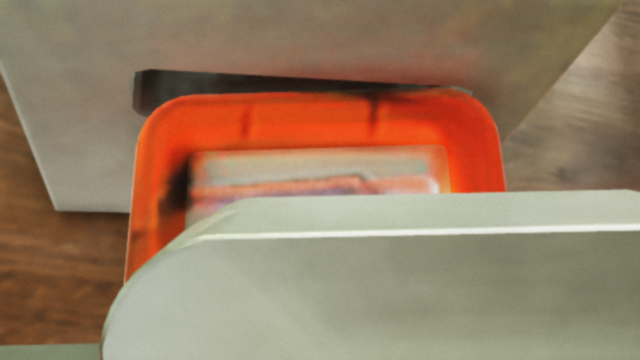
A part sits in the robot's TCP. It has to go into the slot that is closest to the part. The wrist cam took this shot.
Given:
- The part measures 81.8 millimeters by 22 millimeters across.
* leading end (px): [316, 106]
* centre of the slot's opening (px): [303, 103]
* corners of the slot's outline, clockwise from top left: [127, 67], [479, 88], [449, 132], [133, 118]
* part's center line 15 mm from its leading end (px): [318, 162]
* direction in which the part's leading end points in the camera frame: [-0.02, -0.91, 0.41]
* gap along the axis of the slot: 2.9 mm
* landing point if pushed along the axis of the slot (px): [316, 95]
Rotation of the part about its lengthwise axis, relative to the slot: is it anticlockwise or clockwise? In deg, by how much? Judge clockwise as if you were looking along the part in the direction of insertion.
11° anticlockwise
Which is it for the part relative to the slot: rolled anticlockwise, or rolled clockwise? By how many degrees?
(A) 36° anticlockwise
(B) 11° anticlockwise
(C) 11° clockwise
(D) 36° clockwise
B
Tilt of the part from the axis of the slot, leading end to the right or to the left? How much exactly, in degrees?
1° right
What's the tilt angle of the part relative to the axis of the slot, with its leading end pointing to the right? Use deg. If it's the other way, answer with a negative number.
1
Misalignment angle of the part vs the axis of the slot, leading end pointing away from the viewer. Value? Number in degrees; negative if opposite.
-1
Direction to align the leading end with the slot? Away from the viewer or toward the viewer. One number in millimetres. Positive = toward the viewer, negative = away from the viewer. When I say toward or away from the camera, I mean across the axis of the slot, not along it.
-3.3
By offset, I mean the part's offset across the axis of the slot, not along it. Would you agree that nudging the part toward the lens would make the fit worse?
Yes
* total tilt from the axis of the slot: 1°
